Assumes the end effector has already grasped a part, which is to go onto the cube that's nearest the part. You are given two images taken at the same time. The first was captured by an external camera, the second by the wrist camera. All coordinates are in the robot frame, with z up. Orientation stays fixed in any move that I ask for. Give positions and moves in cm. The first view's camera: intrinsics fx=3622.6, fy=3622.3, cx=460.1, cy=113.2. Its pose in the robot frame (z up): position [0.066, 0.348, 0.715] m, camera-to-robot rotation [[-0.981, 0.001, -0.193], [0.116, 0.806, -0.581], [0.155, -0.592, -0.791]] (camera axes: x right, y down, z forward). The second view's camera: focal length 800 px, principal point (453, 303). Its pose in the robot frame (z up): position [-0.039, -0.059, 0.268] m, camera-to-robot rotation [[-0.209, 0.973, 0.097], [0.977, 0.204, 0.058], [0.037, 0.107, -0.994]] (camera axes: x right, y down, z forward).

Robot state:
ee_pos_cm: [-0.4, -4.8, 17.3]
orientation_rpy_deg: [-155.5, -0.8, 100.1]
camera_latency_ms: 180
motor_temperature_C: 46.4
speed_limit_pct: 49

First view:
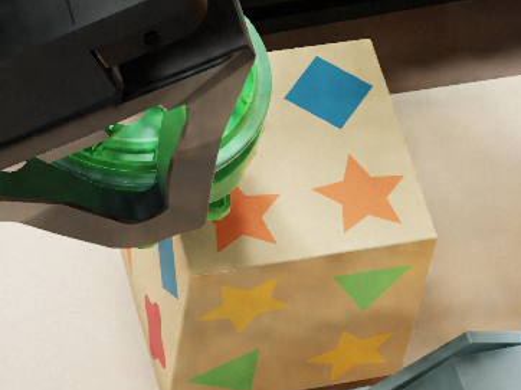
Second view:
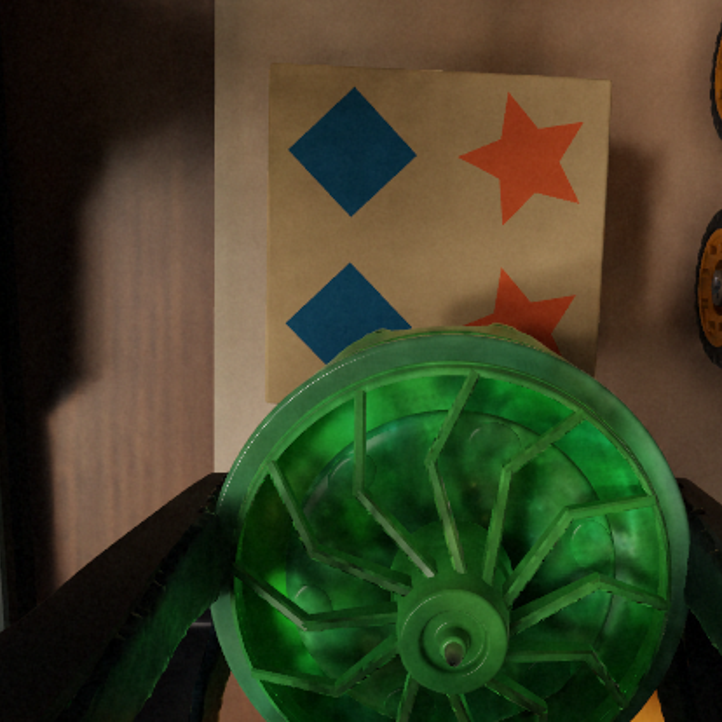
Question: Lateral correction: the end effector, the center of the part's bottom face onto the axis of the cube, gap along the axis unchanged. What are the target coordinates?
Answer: [-3.6, -5.6, 17.3]
